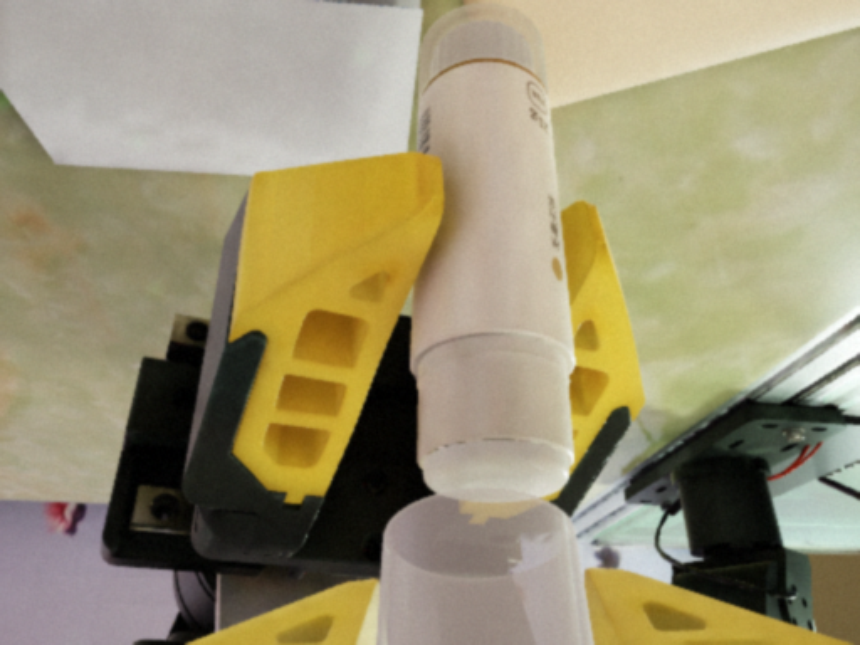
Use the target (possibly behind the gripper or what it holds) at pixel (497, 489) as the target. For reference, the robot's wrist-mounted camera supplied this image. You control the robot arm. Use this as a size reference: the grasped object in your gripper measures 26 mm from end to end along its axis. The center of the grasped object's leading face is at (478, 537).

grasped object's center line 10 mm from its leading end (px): (482, 613)
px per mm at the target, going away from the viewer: 2.0
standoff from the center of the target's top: 7.2 mm
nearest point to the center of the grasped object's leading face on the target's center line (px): (500, 541)
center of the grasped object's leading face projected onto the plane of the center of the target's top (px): (476, 484)
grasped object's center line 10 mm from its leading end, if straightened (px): (482, 619)
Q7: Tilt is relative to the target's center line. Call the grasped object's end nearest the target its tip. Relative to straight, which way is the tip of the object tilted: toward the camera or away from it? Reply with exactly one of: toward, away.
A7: away
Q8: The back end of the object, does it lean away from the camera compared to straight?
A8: No
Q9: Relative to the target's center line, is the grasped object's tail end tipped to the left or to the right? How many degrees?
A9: 0.7° right
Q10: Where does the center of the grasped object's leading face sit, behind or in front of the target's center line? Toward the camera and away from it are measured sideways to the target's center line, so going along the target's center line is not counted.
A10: in front
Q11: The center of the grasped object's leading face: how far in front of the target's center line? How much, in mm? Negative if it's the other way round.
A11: 2.6
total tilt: 15.5°
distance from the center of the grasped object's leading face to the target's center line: 3.9 mm
